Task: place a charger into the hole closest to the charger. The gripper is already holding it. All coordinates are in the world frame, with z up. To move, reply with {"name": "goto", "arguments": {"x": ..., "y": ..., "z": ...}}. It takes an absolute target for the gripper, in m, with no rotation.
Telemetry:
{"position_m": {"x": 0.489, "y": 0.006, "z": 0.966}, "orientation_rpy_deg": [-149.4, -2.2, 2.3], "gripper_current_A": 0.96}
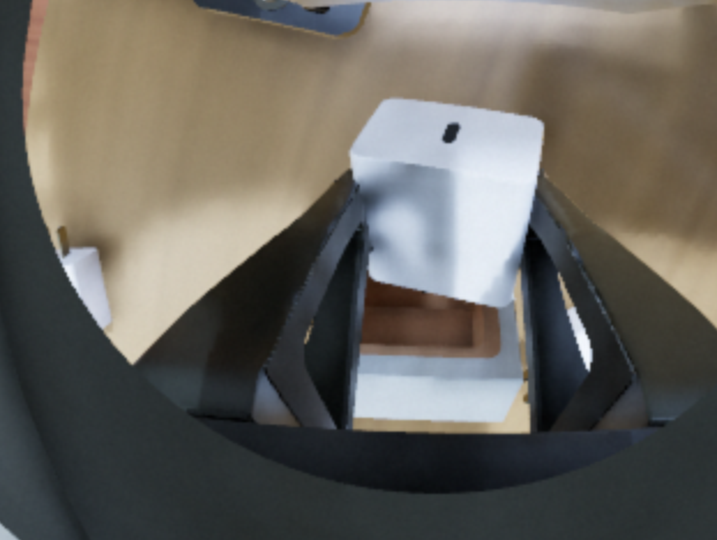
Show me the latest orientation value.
[-149.4, -2.2, 2.3]

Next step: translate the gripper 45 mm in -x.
{"name": "goto", "arguments": {"x": 0.444, "y": 0.006, "z": 0.966}}
